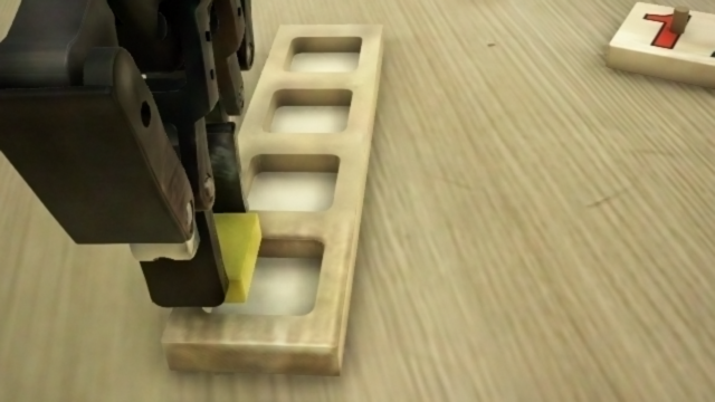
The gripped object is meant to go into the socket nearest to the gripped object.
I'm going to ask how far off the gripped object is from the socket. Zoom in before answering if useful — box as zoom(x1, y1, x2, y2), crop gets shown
zoom(70, 42, 430, 402)
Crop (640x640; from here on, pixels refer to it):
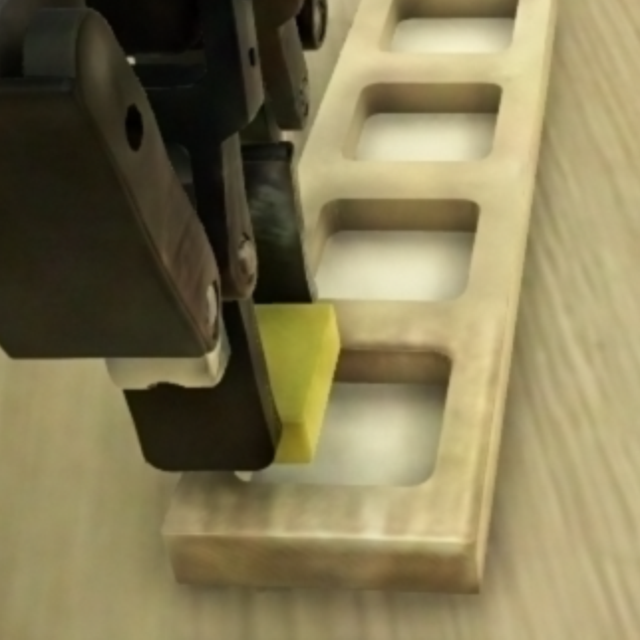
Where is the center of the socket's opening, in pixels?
(347, 412)
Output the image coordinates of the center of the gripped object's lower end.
(247, 404)
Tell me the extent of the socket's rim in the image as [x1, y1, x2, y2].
[228, 346, 455, 487]
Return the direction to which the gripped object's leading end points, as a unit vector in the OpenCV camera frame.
[0.06, 0.80, 0.60]
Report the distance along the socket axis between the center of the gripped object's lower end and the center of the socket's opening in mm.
8 mm
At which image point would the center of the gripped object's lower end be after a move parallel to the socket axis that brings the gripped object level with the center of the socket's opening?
(254, 435)
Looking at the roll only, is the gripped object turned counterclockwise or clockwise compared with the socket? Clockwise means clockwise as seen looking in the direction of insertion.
counterclockwise
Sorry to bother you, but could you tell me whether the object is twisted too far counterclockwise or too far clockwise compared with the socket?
Counterclockwise
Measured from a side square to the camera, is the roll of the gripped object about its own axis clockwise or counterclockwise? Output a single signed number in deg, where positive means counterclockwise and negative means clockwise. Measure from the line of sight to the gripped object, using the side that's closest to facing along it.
-21
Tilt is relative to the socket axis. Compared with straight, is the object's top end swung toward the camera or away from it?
The top end is swung away from the camera.
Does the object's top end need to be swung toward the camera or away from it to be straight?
The top end needs to be swung toward the camera.
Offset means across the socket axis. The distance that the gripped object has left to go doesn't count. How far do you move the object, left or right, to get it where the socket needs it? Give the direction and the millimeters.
17 mm right
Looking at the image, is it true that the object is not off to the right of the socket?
Yes
